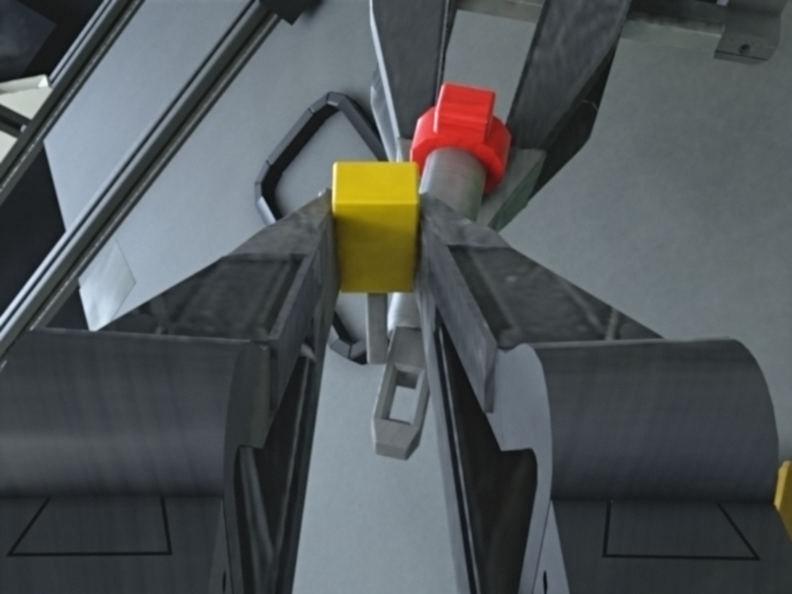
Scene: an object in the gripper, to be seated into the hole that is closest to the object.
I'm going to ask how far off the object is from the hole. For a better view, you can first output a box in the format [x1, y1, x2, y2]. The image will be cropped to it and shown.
[280, 270, 480, 470]
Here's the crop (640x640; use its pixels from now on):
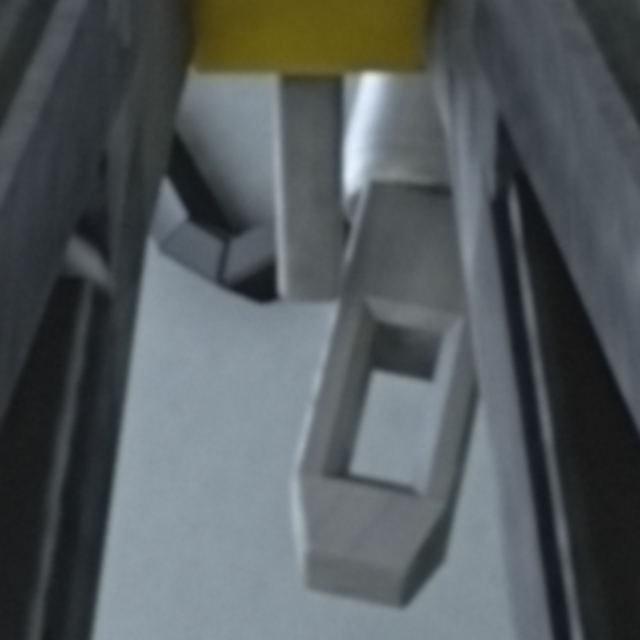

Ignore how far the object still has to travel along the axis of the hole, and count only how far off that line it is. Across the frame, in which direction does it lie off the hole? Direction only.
left

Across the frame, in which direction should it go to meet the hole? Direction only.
right

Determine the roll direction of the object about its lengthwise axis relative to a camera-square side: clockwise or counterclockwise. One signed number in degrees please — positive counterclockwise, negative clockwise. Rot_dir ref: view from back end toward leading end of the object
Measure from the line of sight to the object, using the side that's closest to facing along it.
-1

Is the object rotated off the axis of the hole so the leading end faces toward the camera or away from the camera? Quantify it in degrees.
toward, 5 deg

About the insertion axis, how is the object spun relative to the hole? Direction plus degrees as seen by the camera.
CCW 13°

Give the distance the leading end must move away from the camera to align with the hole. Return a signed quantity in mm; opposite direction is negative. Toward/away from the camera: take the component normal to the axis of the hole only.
-6.4

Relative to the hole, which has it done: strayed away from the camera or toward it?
away

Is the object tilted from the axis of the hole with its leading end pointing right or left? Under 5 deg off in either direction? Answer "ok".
ok

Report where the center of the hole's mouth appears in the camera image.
(393, 395)

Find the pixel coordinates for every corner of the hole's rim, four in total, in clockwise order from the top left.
(372, 307), (451, 323), (415, 485), (334, 468)

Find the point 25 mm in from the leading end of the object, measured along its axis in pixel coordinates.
(309, 20)

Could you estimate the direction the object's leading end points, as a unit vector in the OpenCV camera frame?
[-0.01, 0.56, 0.83]

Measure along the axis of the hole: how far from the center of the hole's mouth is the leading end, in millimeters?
1.6 mm
